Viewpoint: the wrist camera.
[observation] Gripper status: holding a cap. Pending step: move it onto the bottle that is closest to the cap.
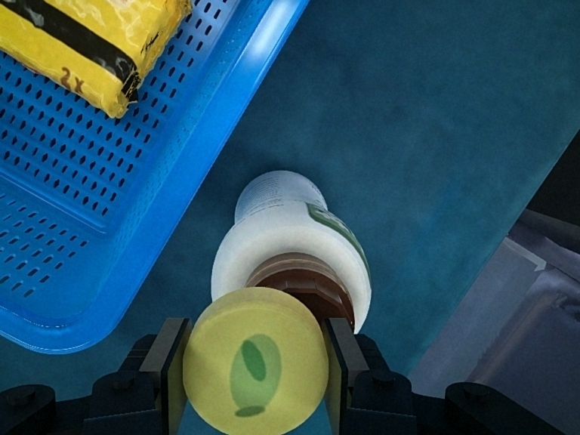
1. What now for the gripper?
Shift the cap 12.7 mm right. Then slide it straight on.
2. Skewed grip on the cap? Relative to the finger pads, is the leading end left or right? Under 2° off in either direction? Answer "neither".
neither
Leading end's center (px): [257, 349]
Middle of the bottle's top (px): [299, 340]
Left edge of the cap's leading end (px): [189, 353]
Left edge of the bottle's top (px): [243, 343]
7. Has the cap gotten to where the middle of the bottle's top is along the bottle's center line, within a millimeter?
No
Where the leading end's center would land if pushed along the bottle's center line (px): [257, 344]
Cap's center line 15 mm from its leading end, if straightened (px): [256, 374]
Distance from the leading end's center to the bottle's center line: 12.7 mm
